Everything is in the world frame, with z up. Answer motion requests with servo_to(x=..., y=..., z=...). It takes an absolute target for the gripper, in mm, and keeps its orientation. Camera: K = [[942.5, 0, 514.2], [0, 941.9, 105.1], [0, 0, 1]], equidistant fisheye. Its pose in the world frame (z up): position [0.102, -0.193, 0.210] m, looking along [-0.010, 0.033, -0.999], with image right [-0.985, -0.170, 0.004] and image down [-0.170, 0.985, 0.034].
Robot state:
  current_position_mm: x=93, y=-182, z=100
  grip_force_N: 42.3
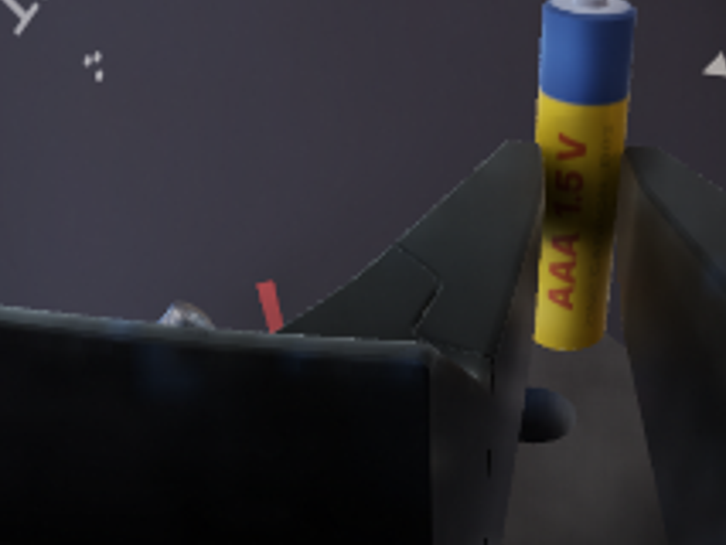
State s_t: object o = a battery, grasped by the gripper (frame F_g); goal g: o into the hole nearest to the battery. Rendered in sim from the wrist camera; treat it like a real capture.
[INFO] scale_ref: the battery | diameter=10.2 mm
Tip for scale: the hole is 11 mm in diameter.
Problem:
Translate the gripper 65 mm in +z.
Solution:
servo_to(x=93, y=-182, z=165)
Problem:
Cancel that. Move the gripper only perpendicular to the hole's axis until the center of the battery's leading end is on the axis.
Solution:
servo_to(x=96, y=-179, z=109)
